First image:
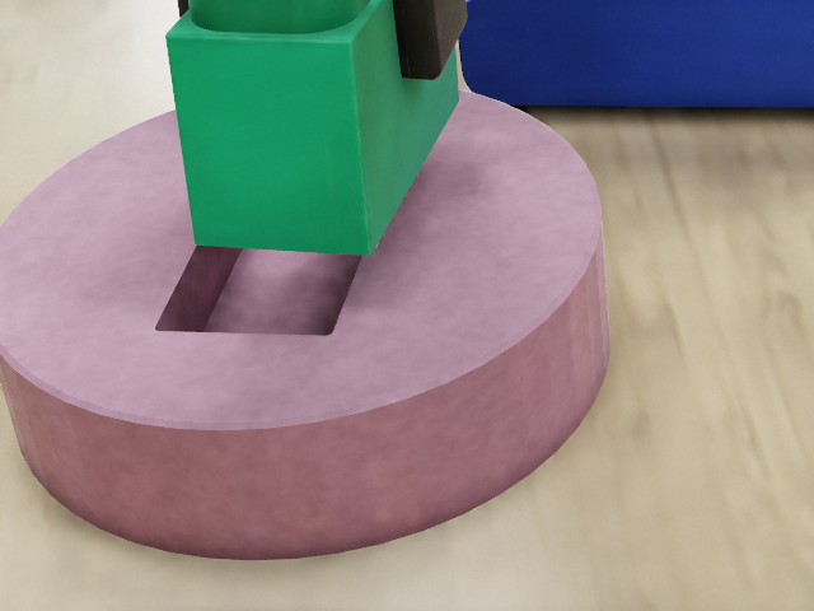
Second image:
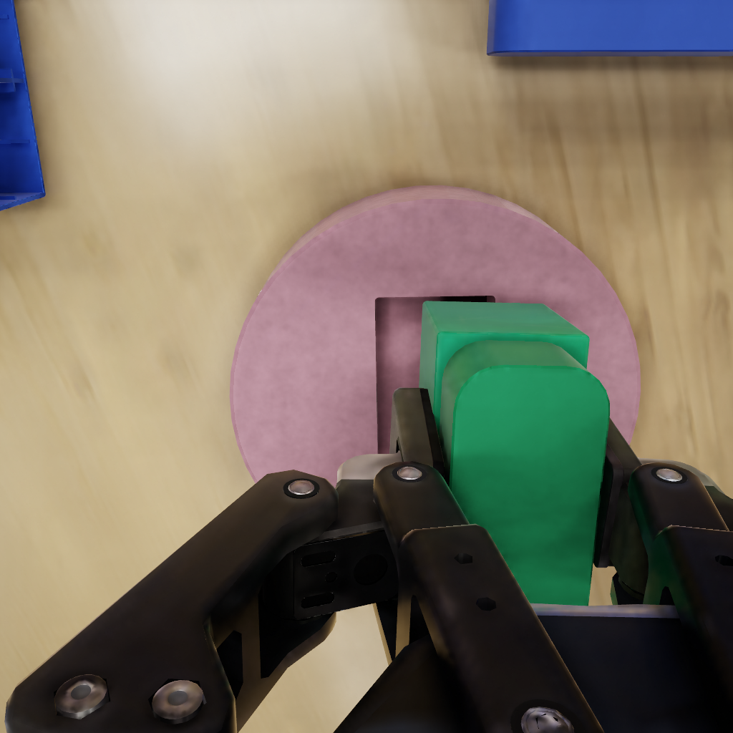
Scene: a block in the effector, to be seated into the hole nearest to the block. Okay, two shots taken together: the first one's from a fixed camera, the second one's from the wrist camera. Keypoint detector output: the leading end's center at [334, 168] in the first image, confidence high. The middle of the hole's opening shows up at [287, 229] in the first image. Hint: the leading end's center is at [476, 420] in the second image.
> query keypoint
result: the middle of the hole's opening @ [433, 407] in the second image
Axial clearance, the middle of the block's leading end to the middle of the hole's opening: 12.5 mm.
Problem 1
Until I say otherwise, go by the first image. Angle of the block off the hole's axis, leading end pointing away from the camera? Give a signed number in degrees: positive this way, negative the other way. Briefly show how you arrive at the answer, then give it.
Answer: If it were straight, the block would be seen about 59° from end-on
It's seen about 65° from end-on
Its tail end leans 65 - 59 = 6° away from the camera, so its leading end points toward the camera
Answer: -6
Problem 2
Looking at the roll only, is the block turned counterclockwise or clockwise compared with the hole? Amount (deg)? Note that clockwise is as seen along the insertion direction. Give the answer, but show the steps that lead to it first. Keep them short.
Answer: Across its leading end, its midline runs from [252, 164] to [419, 172]
Matched to the hole, that would run from [251, 165] to [419, 170]
So it's rolled about 3° clockwise
Answer: 3° clockwise
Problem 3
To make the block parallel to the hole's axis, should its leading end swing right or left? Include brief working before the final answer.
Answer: Leading end at [334, 168]
30 mm back along its center line: [319, 9]
If it were straight, that would be at [310, 17]
The difference has a component of 9.9 px right
At about 5.88 px/mm, that's 9.9 / 5.88 = 1.7 mm
Its tail end leans asin(1.7 / 30) = 3° that way, so its leading end points left
Answer: Right
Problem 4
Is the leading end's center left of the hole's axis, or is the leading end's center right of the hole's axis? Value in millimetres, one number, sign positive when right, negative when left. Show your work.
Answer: Leading end at [334, 168], hole at [287, 229]
Gap along the axis ≈ 12.5 mm
Pushed straight in, it lands at [344, 226]
Its miss has a component of 56.3 px right
Scale that way ≈ 5.5 px/mm
Offset = 56.3 / 5.5 = 10.2 mm
Answer: +10.2
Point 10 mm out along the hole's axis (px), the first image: [279, 183]
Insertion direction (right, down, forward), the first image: [0.12, 0.81, 0.57]
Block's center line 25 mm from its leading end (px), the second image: [492, 456]
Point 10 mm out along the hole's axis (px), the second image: [436, 422]
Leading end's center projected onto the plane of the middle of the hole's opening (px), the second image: [471, 402]
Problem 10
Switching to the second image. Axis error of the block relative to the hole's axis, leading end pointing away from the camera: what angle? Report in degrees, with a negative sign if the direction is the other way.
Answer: +6
